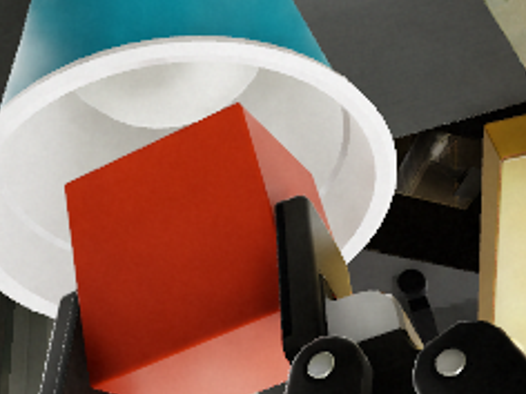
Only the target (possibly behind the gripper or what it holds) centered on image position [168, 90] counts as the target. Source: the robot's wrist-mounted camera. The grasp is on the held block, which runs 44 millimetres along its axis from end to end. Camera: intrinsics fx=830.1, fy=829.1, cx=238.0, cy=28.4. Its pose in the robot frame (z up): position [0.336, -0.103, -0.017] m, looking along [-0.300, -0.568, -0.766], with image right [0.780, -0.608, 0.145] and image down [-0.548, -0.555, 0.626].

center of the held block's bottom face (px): [195, 177]
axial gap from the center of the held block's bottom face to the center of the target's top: 35.4 mm

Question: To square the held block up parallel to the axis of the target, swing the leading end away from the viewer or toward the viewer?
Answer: away

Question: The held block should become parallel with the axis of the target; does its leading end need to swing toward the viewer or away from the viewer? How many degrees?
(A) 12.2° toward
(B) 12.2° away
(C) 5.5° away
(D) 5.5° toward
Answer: B
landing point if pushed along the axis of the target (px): [181, 75]
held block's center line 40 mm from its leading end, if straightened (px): [216, 333]

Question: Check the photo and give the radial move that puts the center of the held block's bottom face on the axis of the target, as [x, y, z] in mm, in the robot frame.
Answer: [-5.9, -1.6, 0.0]
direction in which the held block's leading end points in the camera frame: [-0.24, -0.76, 0.60]

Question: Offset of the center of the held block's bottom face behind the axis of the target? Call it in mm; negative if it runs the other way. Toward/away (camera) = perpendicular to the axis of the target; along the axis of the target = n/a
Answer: -4.7

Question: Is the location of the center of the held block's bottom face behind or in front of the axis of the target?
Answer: in front
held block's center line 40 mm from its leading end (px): [235, 348]

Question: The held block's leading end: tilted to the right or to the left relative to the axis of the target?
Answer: left

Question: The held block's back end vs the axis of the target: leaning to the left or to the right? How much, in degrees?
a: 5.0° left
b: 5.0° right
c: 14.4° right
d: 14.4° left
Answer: b

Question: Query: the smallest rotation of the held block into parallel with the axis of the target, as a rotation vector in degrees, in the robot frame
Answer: [-13, 3, 0]
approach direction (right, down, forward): [-0.15, -0.63, 0.77]

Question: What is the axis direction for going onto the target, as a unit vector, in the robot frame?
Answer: [0.00, 0.00, -1.00]

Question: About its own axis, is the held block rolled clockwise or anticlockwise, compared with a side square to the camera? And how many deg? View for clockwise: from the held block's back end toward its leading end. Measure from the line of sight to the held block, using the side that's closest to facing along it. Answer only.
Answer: anticlockwise, 21.5°
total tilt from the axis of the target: 13.2°
